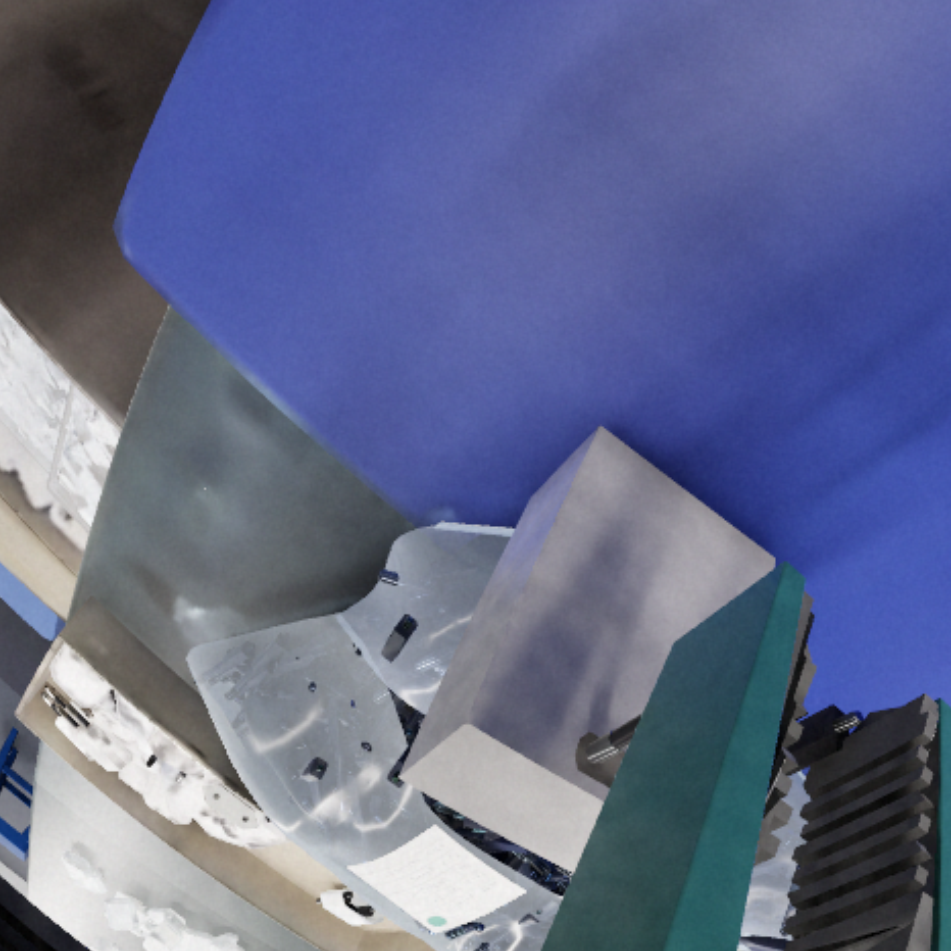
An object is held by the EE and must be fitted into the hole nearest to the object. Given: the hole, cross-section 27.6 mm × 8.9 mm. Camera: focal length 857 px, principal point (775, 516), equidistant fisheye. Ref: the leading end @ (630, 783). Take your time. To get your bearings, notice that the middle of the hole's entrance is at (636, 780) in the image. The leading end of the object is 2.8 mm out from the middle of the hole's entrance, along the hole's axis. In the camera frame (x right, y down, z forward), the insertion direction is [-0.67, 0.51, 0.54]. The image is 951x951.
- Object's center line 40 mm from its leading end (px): (775, 705)
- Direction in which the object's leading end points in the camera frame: [-0.68, 0.51, 0.53]
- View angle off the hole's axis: 40°
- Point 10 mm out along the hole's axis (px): (666, 764)
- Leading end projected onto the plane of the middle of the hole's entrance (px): (622, 787)
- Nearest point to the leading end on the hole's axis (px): (644, 776)
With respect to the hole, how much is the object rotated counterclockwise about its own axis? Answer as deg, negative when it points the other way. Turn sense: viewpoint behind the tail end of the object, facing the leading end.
-6
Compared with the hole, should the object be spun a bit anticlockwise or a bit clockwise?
anticlockwise
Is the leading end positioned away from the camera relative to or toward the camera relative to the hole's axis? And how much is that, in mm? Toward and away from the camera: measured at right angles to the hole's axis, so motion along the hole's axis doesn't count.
Toward, 4 mm
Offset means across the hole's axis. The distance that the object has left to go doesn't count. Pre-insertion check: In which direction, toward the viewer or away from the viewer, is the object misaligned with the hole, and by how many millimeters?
Toward the viewer, 4 mm
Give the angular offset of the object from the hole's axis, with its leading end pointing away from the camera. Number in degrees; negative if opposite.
-1
